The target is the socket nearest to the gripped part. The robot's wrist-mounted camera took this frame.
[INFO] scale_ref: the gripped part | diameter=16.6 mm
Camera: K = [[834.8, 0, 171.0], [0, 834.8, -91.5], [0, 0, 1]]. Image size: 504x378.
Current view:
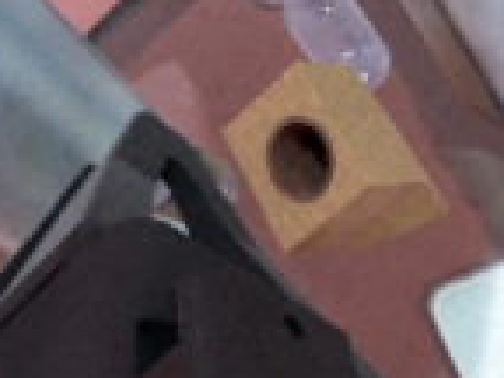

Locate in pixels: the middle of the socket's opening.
[298, 158]
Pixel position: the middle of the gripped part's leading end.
[209, 192]
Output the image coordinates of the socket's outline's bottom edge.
[302, 195]
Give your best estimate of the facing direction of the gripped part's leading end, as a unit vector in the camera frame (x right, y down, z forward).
[0.62, 0.43, 0.65]
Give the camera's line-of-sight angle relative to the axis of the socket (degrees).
36
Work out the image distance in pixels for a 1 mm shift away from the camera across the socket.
3.1
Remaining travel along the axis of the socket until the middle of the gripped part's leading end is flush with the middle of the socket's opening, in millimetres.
35.4 mm
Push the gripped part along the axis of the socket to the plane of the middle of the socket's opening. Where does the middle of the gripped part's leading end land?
[296, 185]
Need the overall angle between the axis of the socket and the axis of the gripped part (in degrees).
15
